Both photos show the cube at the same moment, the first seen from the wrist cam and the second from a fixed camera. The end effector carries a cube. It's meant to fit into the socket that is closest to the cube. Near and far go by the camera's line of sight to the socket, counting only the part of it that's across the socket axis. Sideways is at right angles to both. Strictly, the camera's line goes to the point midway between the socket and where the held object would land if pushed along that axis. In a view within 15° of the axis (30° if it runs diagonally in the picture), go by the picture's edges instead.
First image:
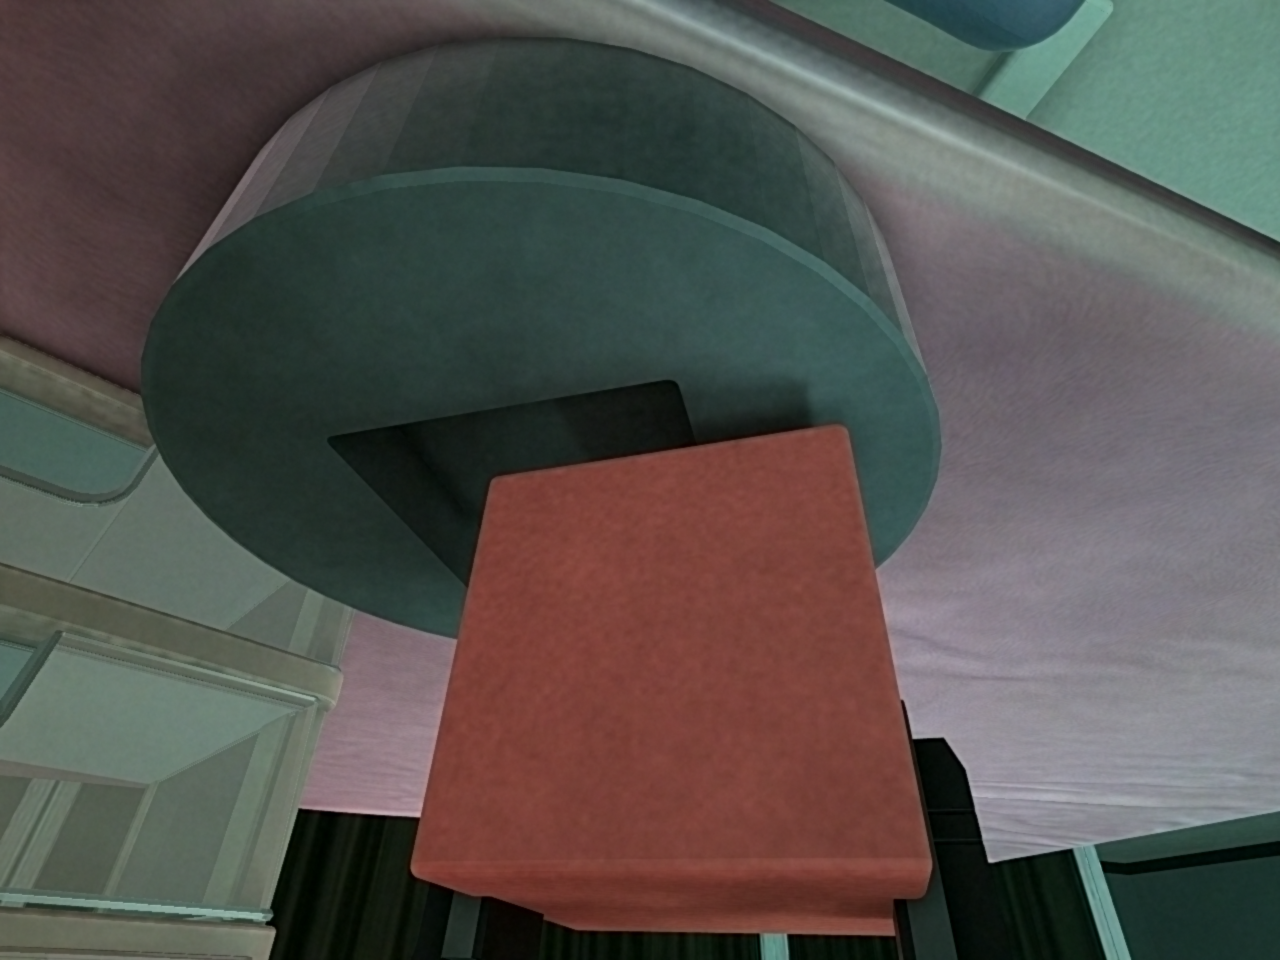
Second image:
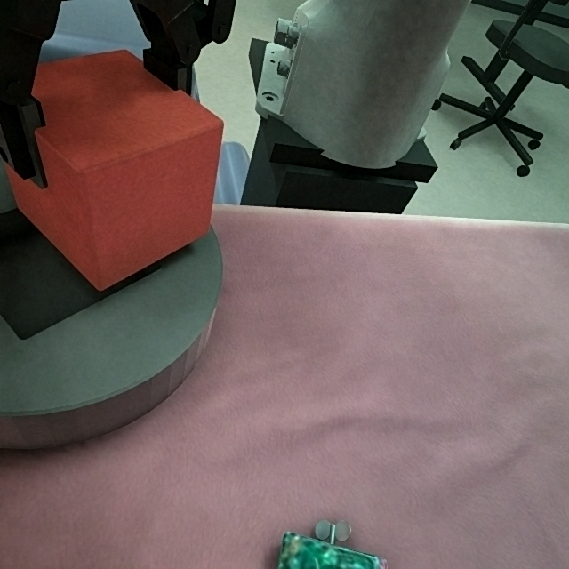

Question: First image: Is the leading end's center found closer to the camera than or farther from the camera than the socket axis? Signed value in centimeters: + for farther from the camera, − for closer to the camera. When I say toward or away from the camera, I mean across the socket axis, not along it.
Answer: -0.4
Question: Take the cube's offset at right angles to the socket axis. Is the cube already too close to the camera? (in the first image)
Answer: Yes
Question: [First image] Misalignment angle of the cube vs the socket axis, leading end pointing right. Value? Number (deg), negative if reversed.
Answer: +1
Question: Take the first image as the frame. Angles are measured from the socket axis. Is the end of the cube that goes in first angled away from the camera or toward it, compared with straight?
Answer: away
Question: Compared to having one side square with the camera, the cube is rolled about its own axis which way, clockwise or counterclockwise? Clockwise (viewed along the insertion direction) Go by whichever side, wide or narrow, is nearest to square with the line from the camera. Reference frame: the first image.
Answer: counterclockwise
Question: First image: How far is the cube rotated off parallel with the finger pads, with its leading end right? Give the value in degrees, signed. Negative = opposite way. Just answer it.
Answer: 0
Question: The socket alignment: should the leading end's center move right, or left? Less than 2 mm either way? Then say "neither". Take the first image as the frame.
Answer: left
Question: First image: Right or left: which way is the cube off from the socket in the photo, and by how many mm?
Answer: Right, 33 mm
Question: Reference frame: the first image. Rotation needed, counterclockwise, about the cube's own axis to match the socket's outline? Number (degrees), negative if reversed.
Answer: -1
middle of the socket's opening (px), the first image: (555, 514)
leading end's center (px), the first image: (695, 546)
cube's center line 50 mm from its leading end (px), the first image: (698, 781)
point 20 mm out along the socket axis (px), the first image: (547, 590)
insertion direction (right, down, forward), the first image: [0.02, -0.81, 0.59]
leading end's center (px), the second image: (118, 221)
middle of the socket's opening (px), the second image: (56, 252)
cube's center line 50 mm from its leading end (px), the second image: (111, 141)
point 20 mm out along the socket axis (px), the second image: (50, 224)
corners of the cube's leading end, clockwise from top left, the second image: (16, 209), (131, 165), (210, 233), (100, 294)
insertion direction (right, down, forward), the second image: [-0.26, 0.60, 0.76]
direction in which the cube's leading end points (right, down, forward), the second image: [-0.23, 0.62, 0.75]
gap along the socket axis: 1.0 cm
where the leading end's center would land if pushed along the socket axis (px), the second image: (118, 234)
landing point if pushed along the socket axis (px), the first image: (694, 510)
